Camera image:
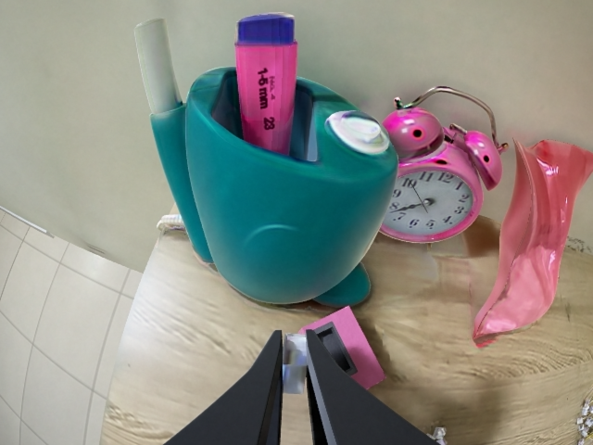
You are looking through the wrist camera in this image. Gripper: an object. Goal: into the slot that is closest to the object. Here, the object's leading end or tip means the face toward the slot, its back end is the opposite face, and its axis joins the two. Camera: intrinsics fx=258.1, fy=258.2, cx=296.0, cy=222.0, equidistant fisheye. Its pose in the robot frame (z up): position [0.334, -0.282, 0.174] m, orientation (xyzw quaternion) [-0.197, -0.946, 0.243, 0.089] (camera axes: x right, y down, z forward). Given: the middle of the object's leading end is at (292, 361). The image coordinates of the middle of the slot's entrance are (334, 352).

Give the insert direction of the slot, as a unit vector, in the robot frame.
[0.00, 0.00, -1.00]

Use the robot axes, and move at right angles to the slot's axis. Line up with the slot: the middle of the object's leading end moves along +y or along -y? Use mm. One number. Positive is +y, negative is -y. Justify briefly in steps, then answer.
Move right ≈ 24.4 mm, along [-0.91, 0.42, 0.00]
Move down in the image ≈ -4.3 mm, along [0.42, 0.91, 0.00]
y: 24.4 × 0.42 + -4.3 × 0.91 = 6.3 mm
So: +6.3

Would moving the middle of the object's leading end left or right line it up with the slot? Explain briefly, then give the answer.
Leading end at (292, 361), slot at (334, 352)
Gap along the axis ≈ 27.0 mm
Pushed straight in, it lands at (289, 360)
Its miss has a component of 45.0 px left
Scale that way ≈ 1.85 px/mm
Offset = 45.0 / 1.85 = 24.3 mm
So: Right

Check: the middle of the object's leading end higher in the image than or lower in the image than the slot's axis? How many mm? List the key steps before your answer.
Leading end at (292, 361), slot at (334, 352)
Gap along the axis ≈ 27.0 mm
Pushed straight in, it lands at (289, 360)
Its miss has a component of 7.6 px down in the image
Scale that way ≈ 1.78 px/mm
Offset = 7.6 / 1.78 = 4.3 mm
So: 4.3 mm lower

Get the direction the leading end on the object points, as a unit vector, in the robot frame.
[-0.03, -0.30, -0.95]

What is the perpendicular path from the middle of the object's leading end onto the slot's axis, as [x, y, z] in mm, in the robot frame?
[-23.9, 6.3, 0.0]

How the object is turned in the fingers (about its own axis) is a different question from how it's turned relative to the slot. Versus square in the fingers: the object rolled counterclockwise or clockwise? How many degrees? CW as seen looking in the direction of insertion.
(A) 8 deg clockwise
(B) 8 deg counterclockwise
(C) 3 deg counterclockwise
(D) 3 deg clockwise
A

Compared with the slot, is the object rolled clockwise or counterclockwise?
Clockwise

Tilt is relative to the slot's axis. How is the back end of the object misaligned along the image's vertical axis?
Tilted down

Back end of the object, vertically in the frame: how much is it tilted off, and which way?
17°, down
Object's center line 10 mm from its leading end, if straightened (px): (294, 362)
